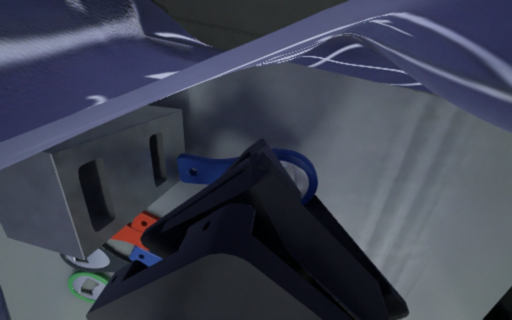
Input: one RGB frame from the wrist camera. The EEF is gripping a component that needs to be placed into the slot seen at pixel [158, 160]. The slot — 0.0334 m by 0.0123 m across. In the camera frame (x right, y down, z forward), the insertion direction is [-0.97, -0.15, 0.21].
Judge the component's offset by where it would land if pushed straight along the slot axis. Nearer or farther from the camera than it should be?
farther
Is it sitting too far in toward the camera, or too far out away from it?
Too far out away from it
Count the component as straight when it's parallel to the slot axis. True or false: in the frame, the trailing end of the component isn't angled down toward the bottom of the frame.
True
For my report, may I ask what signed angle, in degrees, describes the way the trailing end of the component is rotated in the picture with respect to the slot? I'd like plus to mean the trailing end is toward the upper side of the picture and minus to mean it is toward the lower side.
+2°
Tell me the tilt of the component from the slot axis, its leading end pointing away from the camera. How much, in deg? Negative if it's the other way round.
-7
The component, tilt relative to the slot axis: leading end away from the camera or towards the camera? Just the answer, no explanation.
towards
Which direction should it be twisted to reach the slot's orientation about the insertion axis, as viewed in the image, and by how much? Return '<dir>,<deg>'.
clockwise,11
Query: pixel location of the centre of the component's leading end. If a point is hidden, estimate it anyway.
(178, 167)
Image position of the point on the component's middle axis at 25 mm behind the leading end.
(213, 172)
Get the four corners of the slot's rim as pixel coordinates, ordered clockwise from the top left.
(148, 136), (161, 131), (167, 179), (155, 188)
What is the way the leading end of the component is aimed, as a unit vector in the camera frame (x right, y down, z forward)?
[-0.99, -0.14, 0.09]
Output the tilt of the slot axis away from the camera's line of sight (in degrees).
55
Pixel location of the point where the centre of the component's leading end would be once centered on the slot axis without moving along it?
(161, 160)
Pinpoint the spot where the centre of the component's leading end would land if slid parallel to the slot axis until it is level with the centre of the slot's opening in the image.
(176, 167)
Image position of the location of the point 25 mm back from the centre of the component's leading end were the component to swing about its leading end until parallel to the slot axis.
(212, 173)
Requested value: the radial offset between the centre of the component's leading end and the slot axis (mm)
21.7
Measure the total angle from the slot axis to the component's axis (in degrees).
7
